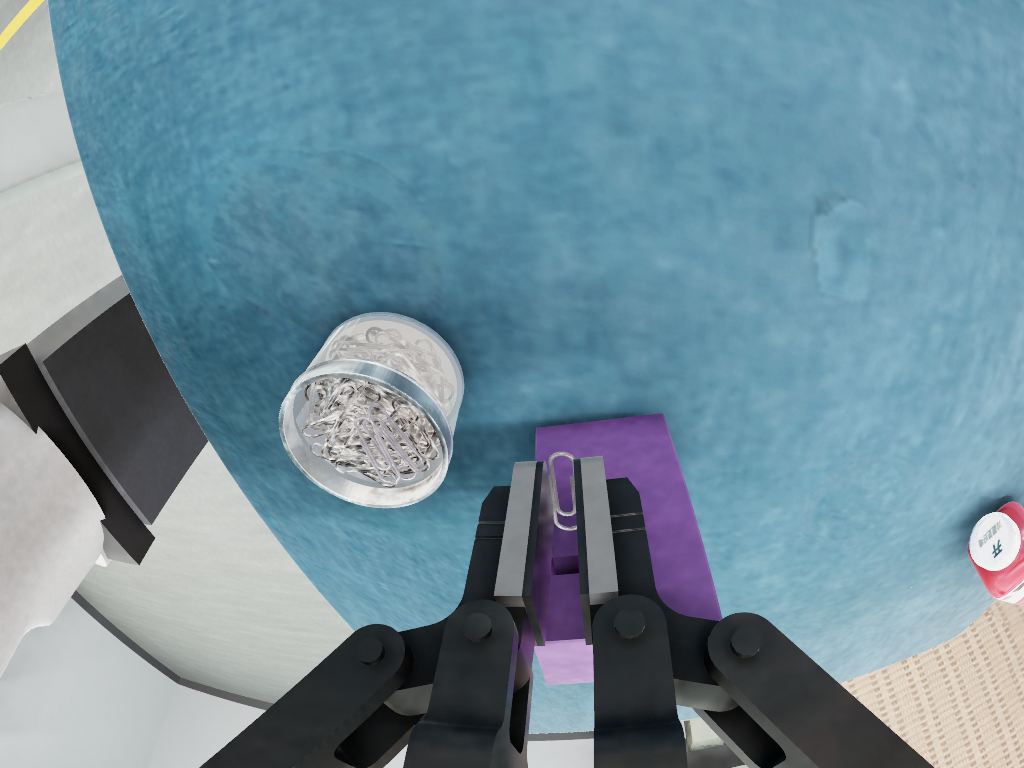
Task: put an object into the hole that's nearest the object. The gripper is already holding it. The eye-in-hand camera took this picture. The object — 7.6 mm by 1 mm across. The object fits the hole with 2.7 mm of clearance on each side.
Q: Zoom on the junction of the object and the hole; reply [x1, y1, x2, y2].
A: [490, 440, 650, 600]
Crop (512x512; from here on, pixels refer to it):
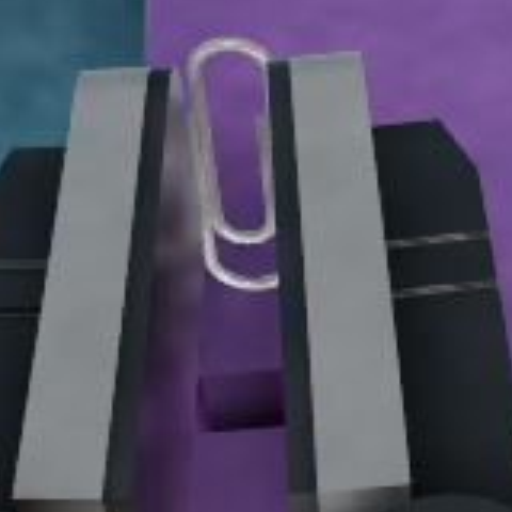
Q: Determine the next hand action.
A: Roll the object 8° counterclockwise, as seen from its rear end. Then push it straight in.
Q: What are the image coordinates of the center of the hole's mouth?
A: (262, 399)
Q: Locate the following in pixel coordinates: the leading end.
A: (254, 287)
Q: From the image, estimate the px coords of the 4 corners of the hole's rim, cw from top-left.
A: (191, 376), (330, 364), (335, 421), (192, 433)
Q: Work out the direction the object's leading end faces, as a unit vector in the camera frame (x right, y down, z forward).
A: [0.16, 0.82, 0.55]
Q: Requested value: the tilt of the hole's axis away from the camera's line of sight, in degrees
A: 34°
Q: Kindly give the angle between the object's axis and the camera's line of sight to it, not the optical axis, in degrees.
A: 38°
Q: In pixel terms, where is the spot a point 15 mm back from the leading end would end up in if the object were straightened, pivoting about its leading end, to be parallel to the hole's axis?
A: (237, 169)
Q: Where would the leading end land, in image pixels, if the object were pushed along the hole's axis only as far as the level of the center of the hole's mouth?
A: (268, 392)
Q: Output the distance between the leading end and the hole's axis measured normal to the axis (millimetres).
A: 0.9 mm
